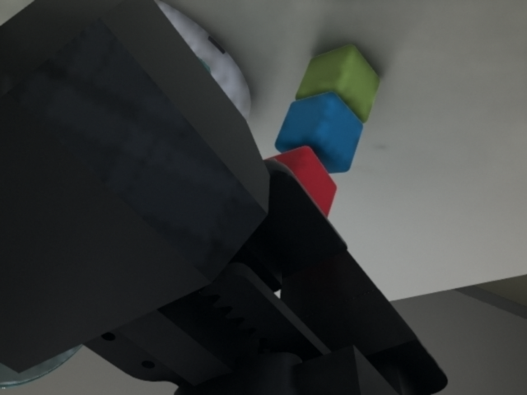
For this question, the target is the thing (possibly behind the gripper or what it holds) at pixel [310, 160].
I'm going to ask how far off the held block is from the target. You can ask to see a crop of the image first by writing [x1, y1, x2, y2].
[220, 70, 390, 240]
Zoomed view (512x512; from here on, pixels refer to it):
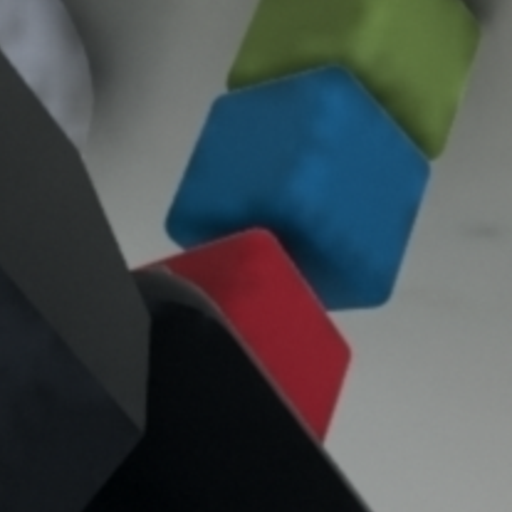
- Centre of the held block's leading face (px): (237, 308)
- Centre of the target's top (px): (270, 273)
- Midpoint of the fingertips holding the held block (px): (209, 371)
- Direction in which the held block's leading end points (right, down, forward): [0.34, -0.71, 0.62]
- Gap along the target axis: 9.4 mm
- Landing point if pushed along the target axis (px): (258, 251)
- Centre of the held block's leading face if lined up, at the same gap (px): (250, 329)
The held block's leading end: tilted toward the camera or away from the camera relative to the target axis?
Away
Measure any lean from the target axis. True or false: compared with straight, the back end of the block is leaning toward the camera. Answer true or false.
true
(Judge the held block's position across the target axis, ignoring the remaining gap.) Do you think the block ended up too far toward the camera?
Yes
